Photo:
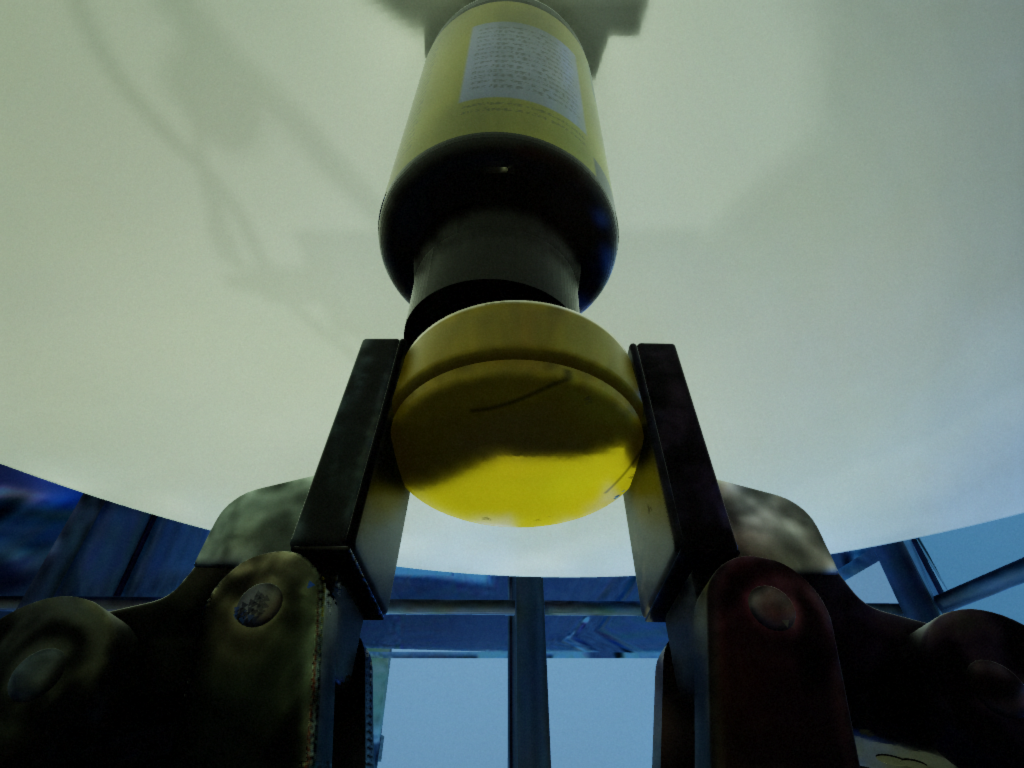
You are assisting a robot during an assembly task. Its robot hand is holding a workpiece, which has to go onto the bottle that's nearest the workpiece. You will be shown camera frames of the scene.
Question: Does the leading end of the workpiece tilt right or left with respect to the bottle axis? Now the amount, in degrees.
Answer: 0°
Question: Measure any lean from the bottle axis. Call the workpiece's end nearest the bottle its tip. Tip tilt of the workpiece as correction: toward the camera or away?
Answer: As correction, the tip should be tilted 7° toward the camera.
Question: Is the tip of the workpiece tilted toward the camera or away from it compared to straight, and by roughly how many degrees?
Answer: Away from the camera, 7°
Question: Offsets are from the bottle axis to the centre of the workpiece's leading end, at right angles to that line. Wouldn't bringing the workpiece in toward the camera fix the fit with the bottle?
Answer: Yes
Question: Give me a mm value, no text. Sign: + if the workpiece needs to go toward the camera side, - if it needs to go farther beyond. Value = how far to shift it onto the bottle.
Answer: 2.4
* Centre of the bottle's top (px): [493, 347]
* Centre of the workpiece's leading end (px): [516, 395]
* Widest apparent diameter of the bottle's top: 179 px
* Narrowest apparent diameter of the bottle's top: 121 px
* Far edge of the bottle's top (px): [493, 400]
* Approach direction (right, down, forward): [0.01, -0.79, 0.61]
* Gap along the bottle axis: 8.6 mm
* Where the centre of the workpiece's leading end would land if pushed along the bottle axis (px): [517, 357]
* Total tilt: 7°
